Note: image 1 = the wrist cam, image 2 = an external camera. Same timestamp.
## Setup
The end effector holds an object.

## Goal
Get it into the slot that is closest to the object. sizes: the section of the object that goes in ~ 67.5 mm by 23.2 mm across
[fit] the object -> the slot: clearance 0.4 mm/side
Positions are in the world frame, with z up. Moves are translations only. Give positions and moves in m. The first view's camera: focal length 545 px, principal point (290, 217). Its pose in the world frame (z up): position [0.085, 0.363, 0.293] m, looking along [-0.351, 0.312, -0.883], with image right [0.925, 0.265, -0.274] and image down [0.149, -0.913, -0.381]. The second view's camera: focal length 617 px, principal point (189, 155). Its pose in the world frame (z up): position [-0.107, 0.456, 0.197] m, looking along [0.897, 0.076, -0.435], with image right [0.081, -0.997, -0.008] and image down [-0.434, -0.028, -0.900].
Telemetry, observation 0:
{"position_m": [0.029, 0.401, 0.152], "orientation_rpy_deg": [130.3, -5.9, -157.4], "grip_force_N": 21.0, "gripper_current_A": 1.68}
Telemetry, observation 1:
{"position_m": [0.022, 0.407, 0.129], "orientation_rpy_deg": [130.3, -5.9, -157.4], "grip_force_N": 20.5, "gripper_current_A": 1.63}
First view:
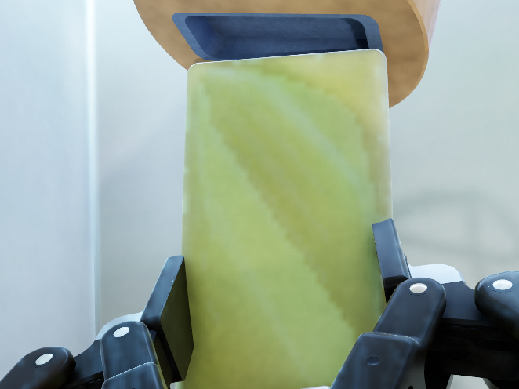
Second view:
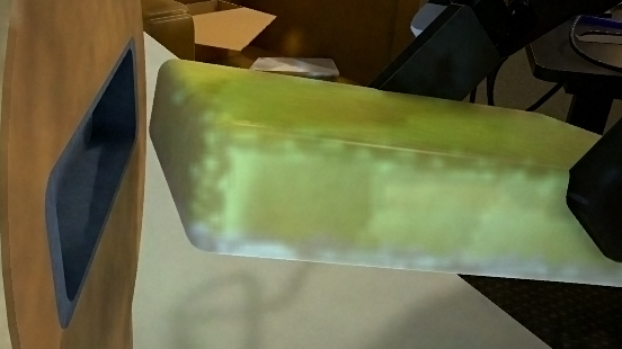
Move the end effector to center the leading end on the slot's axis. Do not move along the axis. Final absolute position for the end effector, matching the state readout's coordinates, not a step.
[0.014, 0.407, 0.129]
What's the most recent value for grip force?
20.5 N
